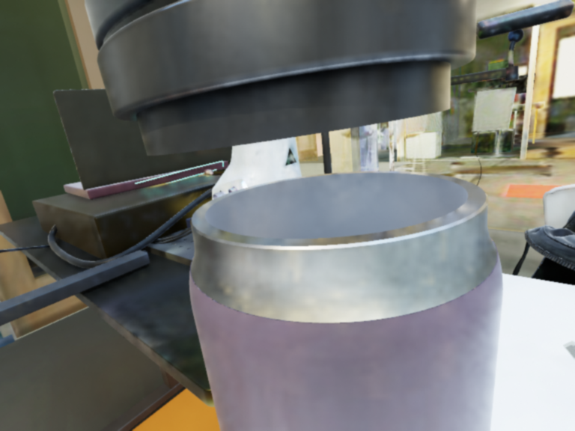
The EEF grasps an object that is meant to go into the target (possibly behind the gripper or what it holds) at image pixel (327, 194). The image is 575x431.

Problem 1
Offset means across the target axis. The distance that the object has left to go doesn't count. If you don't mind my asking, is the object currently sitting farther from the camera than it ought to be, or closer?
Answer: closer
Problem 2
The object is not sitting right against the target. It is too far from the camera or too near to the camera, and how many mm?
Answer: Too near to the camera, by 7.4 mm.
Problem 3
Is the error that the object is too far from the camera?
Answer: No
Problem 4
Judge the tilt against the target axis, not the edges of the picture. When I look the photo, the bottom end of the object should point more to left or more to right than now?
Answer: left
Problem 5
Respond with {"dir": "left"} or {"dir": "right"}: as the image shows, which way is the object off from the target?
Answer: {"dir": "left"}
